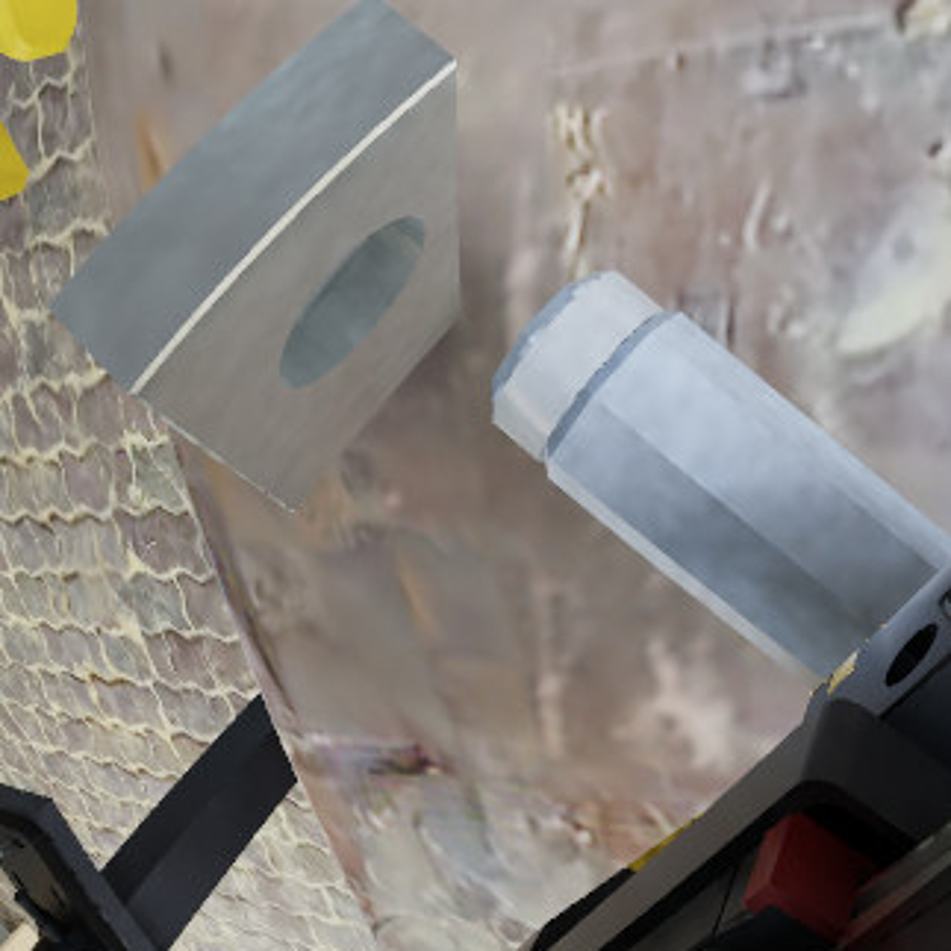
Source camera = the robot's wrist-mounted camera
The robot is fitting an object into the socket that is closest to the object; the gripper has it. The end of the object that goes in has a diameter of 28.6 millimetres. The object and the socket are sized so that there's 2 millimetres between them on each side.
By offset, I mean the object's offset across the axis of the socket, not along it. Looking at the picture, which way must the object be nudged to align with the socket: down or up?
Down
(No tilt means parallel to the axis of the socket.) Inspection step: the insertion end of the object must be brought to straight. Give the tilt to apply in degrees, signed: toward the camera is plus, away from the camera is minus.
4°
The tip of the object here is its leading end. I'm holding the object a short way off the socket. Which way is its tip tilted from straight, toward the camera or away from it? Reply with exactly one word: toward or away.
away
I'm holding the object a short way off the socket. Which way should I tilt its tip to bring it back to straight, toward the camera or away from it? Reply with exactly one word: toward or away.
toward
